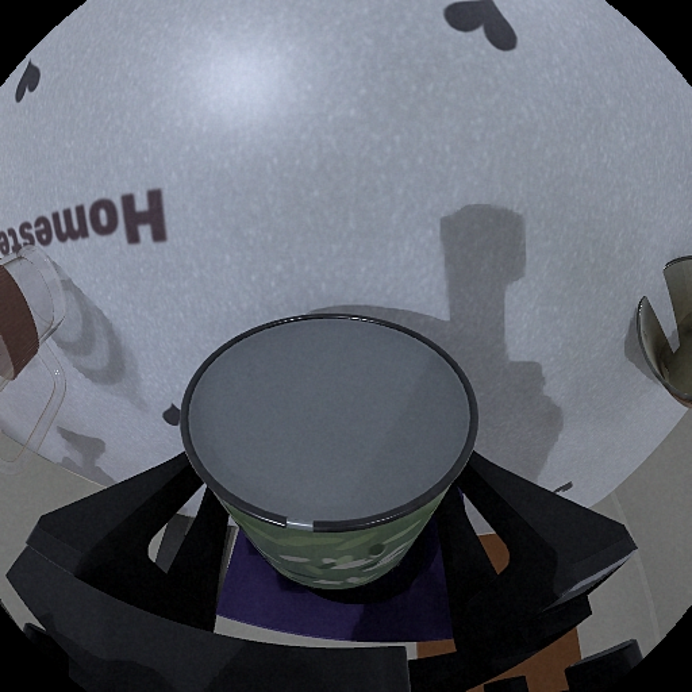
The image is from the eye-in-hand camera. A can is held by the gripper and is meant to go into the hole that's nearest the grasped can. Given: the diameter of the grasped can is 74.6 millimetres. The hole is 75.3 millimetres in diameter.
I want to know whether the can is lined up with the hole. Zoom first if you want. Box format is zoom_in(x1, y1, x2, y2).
zoom_in(150, 240, 570, 660)
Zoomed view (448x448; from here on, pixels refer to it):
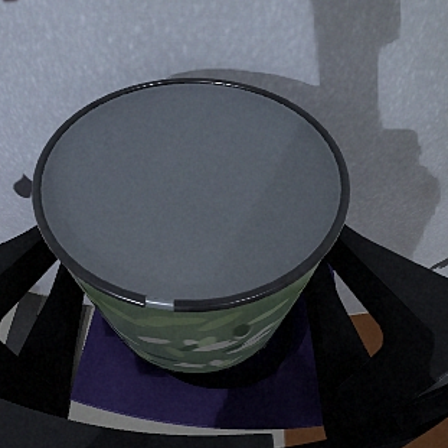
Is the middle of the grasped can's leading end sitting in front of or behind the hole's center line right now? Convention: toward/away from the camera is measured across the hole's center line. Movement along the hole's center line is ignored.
behind
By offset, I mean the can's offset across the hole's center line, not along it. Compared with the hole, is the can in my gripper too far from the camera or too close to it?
It's too far from the camera.
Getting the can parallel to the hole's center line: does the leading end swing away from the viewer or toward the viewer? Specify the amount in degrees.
away, 1°
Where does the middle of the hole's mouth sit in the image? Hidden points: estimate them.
[221, 304]
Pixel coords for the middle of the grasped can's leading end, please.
[194, 290]
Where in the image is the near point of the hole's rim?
[219, 391]
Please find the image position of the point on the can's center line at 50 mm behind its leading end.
[191, 223]
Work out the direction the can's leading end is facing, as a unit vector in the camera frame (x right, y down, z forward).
[-0.02, 0.82, 0.57]
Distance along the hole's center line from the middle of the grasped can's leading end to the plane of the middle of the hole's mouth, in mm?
4.2 mm
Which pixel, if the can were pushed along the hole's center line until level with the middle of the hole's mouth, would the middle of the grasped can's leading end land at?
[195, 294]
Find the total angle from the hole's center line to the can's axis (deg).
1°
